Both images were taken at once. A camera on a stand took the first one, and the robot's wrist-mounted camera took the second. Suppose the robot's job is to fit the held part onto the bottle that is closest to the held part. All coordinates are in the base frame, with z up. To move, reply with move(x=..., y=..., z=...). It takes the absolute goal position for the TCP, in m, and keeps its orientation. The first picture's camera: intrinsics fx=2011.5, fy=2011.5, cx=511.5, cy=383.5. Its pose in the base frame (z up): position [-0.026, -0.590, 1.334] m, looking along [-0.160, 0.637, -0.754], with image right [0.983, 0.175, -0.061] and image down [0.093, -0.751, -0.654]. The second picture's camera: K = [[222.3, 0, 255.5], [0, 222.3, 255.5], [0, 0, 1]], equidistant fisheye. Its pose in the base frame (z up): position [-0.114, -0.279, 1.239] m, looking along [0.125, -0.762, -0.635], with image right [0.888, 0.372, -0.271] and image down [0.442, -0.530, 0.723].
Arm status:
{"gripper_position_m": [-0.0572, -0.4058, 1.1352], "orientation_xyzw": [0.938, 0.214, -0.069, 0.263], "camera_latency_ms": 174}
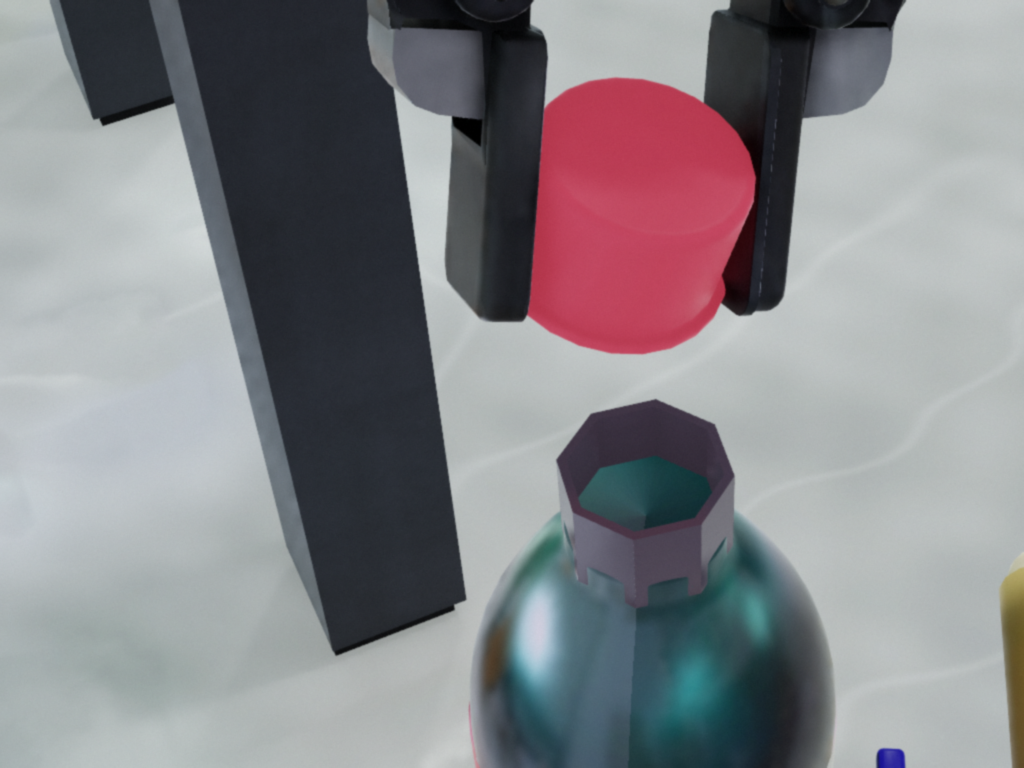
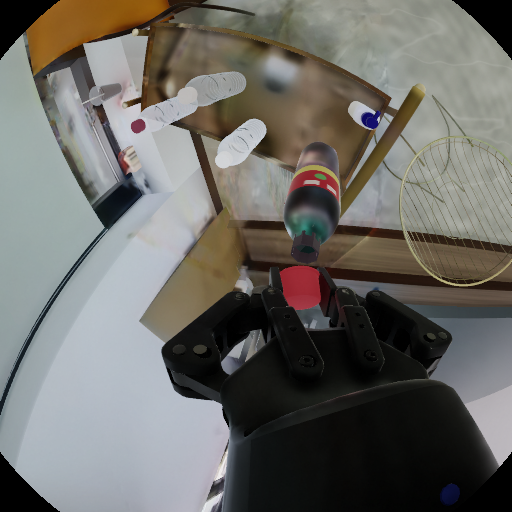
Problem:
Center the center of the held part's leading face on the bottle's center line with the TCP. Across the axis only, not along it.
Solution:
move(x=-0.0515, y=-0.4142, z=1.1352)
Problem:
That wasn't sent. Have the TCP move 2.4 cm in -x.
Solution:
move(x=-0.0812, y=-0.4058, z=1.1352)
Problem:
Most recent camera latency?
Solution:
174 ms
